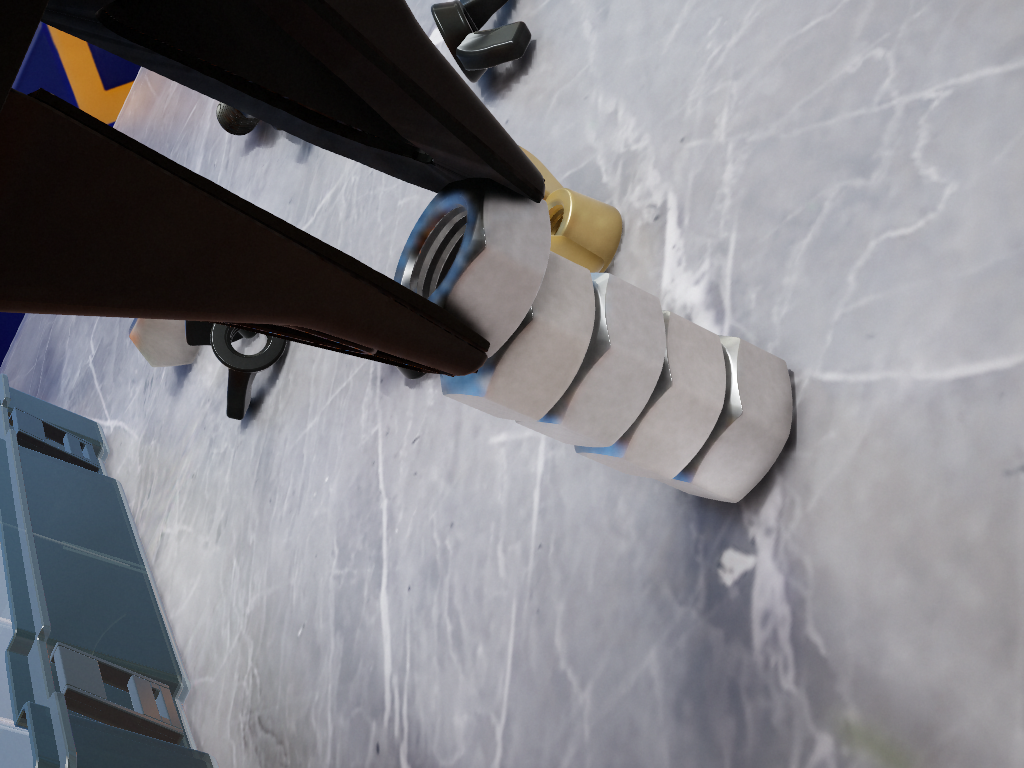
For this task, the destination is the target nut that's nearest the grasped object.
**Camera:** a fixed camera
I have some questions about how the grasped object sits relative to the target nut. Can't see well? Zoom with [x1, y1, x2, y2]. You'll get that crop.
[270, 110, 670, 510]
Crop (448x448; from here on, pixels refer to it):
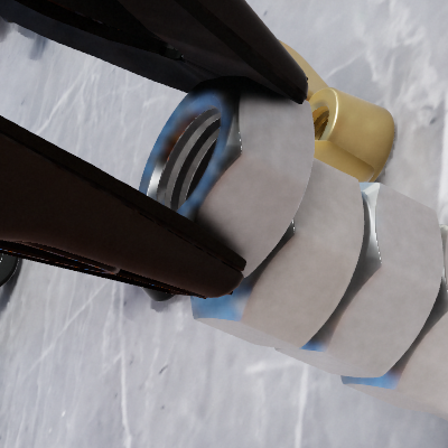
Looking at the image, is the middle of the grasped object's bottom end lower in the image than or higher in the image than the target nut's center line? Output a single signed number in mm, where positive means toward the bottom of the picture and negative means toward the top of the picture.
-5
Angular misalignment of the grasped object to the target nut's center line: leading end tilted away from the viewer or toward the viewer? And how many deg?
toward, 0.4°
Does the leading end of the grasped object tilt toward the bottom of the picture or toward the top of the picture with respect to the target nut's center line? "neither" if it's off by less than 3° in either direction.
neither
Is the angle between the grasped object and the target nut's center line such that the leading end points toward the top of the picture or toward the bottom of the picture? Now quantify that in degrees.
down, 0.5°
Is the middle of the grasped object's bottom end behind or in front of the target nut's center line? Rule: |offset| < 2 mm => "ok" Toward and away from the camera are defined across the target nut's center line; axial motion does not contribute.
in front
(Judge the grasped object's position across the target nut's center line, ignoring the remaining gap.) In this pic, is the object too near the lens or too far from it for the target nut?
Too near
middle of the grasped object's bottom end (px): [262, 195]
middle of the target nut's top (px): [236, 230]
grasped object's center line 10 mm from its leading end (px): [195, 163]
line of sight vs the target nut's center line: 65.4°
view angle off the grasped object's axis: 65.6°
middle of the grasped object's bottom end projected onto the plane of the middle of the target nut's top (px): [271, 199]
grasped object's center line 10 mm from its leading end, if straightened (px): [195, 163]
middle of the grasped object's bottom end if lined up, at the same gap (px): [227, 226]
